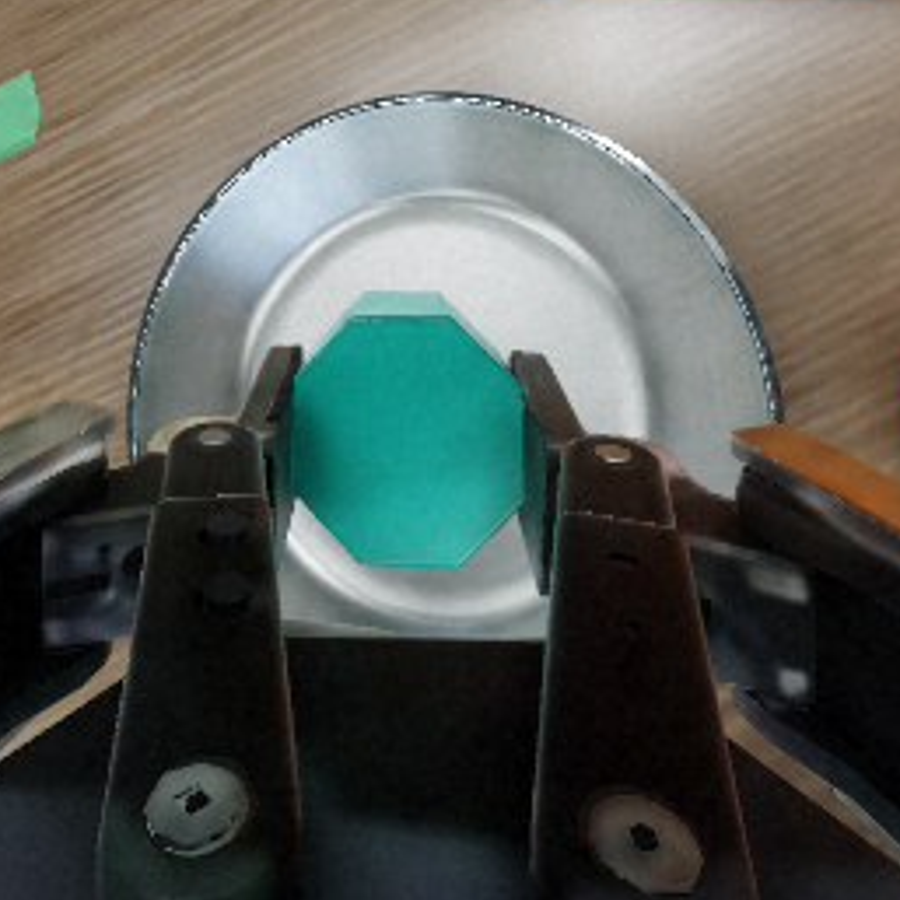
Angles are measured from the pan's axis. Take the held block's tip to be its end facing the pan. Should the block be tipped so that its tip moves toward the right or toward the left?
Its tip should move toward the right.
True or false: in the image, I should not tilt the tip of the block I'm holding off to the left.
True
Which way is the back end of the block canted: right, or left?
It's canted right.
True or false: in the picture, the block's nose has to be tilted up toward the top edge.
False
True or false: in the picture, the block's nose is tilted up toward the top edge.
True
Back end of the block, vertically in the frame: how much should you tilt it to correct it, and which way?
14°, up
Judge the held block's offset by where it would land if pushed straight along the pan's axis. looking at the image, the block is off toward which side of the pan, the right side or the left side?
the left side
